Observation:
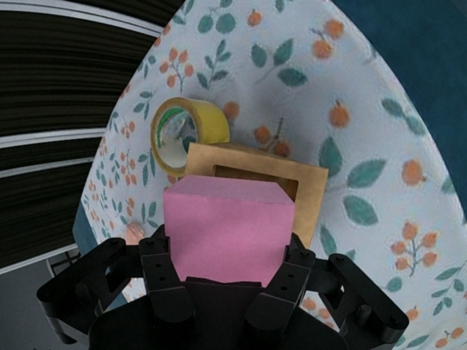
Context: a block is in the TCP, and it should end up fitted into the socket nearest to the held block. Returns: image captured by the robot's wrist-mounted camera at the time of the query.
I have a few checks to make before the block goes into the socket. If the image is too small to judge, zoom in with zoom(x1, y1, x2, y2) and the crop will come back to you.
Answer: zoom(110, 90, 370, 350)
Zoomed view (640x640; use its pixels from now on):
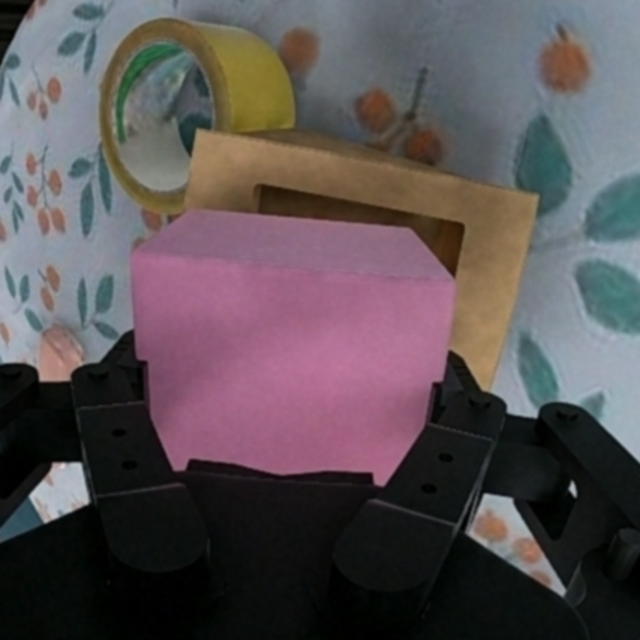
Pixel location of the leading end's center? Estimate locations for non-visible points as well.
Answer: (295, 319)
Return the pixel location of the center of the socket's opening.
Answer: (344, 306)
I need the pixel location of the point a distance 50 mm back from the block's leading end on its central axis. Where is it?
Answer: (287, 395)
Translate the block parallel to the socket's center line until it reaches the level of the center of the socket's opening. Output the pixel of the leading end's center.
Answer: (295, 314)
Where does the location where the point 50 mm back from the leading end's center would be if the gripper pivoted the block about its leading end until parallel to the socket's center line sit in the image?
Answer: (291, 381)
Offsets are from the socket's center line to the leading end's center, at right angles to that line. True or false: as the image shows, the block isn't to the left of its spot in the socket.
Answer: False
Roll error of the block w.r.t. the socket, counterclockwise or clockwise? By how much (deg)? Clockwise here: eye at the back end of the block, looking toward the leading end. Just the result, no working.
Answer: counterclockwise, 6°
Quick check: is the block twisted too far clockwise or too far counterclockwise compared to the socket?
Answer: counterclockwise
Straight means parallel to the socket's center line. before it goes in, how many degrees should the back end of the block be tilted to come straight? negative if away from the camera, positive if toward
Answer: +4°
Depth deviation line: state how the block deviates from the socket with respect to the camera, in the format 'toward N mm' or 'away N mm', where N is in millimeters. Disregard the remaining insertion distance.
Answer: away 0.9 mm
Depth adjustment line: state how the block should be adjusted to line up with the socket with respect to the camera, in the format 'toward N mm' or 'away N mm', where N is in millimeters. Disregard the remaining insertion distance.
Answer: toward 0.9 mm
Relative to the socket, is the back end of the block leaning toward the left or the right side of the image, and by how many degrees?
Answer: Toward the left side, 2 degrees
